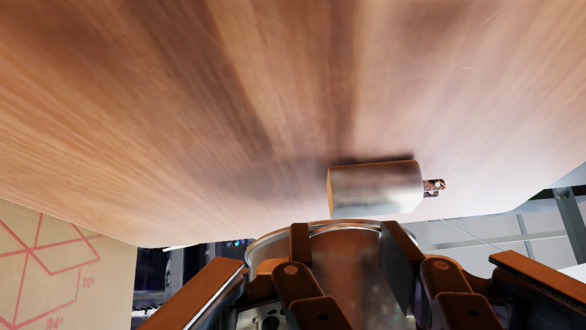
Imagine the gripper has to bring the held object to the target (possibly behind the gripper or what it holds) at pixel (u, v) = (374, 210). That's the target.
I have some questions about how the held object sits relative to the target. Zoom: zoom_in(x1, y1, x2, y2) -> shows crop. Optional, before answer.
zoom_in(190, 60, 460, 330)
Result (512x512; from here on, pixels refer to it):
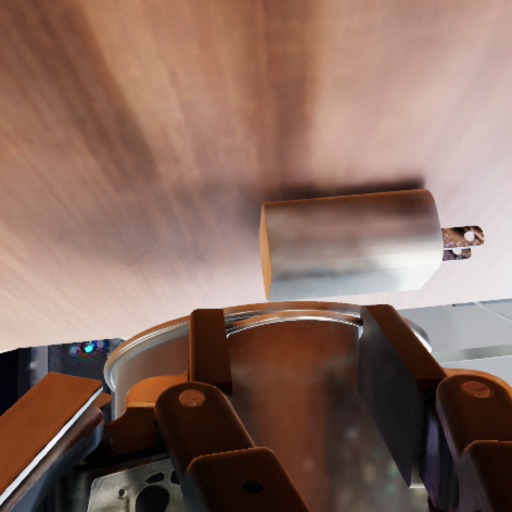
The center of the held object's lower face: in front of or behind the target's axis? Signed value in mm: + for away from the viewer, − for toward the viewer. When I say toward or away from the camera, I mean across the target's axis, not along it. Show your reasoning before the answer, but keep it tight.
Leading end at (265, 364), target at (349, 285)
Gap along the axis ≈ 18.3 mm
Pushed straight on, it lands at (258, 304)
Its miss has a component of 8.3 px away from the viewer
Scale that way ≈ 0.82 px/mm
Offset = 8.3 / 0.82 = 10.1 mm
Answer: 10.1
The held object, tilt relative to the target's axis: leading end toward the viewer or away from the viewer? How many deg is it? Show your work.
If it were straight, the held object would be seen about 81° from end-on
It's seen about 72° from end-on
Its tail end leans 81 - 72 = 9° toward the viewer, so its leading end points away from the viewer
Answer: 9 deg away
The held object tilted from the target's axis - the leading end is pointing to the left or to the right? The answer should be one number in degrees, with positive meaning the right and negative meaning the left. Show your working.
Leading end at (265, 364)
20 mm back along its center line: (272, 432)
If it were straight, that would be at (273, 434)
The difference has a component of 0.0 px to the right
At about 3.48 px/mm, that's 0.0 / 3.48 = 0.0 mm
Its tail end leans asin(0.0 / 20) = 0° that way
Answer: 0
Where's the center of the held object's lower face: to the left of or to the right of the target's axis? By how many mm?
27.4 mm left
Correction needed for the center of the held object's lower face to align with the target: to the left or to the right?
Right
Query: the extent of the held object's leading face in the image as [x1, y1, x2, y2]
[104, 298, 430, 409]
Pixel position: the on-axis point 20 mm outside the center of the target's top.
(360, 354)
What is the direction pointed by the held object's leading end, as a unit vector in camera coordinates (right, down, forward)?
[-0.05, -0.86, 0.51]
